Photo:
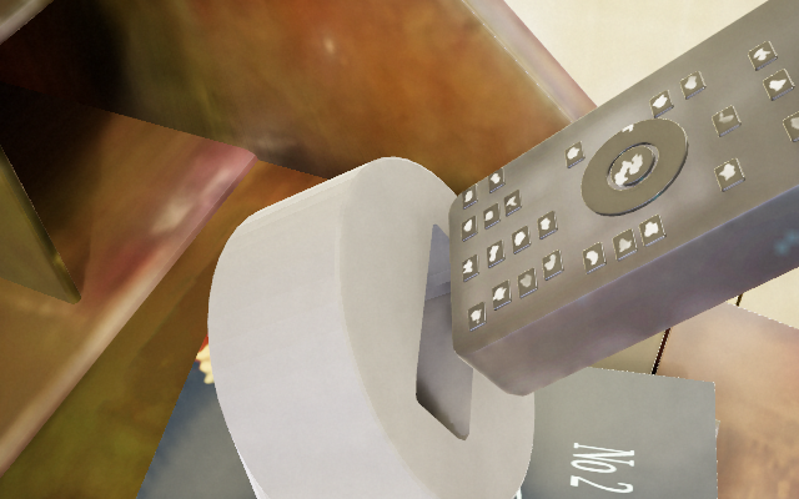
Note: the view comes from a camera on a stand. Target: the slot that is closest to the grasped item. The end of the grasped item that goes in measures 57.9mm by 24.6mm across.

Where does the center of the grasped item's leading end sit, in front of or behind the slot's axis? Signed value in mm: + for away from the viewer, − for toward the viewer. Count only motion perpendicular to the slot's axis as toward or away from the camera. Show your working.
Leading end at (475, 297), slot at (450, 328)
Gap along the axis ≈ 10.7 mm
Pushed straight in, it lands at (440, 308)
Its miss has a component of 2.8 px toward the viewer
Scale that way ≈ 1.71 px/mm
Offset = 2.8 / 1.71 = 1.6 mm
Answer: -1.6
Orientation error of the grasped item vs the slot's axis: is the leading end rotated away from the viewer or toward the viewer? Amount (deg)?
away, 1°
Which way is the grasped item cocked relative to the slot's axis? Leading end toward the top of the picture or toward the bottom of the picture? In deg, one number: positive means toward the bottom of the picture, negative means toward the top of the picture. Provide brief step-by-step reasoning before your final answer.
Leading end at (475, 297)
50 mm back along its center line: (643, 204)
If it were straight, that would be at (659, 238)
The difference has a component of 36.7 px toward the top of the picture
At about 4.26 px/mm, that's 36.7 / 4.26 = 8.6 mm
Its back end leans asin(8.6 / 50) = 10° that way, so its leading end points toward the bottom of the picture
Answer: 10
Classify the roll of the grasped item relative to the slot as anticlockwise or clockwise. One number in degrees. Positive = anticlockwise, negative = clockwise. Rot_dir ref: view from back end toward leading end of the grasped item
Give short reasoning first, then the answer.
Across its leading end, its midline runs from (448, 274) to (501, 319)
Matched to the slot, that would run from (448, 274) to (501, 319)
So it's rolled about 0°
Answer: 0
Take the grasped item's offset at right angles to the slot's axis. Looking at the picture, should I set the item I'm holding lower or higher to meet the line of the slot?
lower
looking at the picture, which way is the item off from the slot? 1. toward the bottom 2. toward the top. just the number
2
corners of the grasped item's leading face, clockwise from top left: (446, 205), (495, 249), (508, 401), (450, 357)
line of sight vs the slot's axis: 63°
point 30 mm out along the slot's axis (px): (551, 297)
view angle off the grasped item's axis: 65°
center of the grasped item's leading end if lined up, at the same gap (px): (484, 317)
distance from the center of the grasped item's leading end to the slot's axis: 5.9 mm
